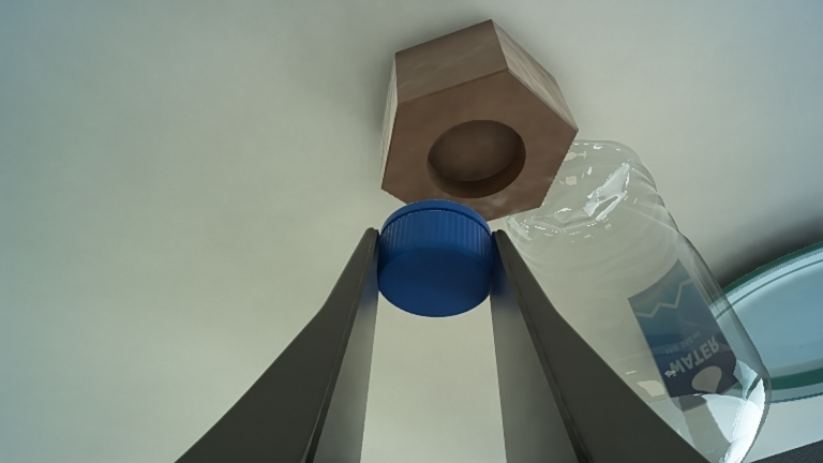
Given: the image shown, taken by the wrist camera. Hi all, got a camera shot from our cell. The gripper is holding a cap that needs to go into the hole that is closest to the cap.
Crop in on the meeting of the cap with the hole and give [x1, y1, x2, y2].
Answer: [250, 110, 540, 400]
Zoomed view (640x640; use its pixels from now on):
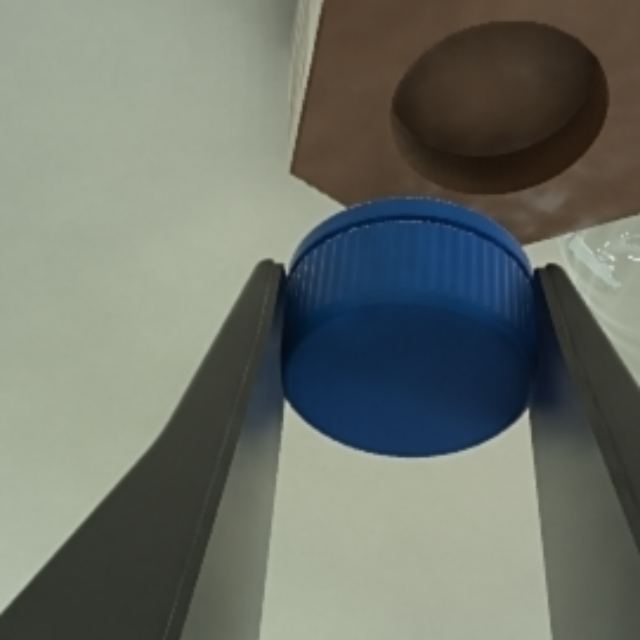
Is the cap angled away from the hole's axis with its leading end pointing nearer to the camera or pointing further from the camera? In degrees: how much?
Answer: 1 degree further
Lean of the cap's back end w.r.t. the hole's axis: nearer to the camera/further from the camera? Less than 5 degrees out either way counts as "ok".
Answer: ok
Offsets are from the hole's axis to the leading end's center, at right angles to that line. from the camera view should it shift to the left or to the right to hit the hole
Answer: to the right
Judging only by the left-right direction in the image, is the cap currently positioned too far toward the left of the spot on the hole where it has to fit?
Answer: Yes
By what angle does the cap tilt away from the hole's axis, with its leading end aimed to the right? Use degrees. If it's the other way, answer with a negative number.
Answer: 6
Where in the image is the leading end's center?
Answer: [409, 288]
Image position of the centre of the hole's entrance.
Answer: [499, 113]
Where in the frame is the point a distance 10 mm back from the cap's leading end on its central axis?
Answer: [407, 351]
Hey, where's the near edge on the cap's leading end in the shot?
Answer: [390, 196]
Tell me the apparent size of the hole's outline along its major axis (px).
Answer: 221
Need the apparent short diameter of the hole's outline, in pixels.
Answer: 170
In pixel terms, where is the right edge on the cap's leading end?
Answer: [534, 277]
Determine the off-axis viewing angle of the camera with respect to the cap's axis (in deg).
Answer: 47
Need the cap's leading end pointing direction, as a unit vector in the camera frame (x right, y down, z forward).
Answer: [0.06, -0.71, 0.70]
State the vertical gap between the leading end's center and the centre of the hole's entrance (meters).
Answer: 0.0334
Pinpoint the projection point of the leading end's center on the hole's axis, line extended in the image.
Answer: [535, 284]
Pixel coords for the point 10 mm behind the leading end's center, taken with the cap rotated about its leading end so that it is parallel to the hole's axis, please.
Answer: [416, 351]
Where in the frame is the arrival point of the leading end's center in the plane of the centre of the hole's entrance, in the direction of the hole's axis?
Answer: [391, 117]
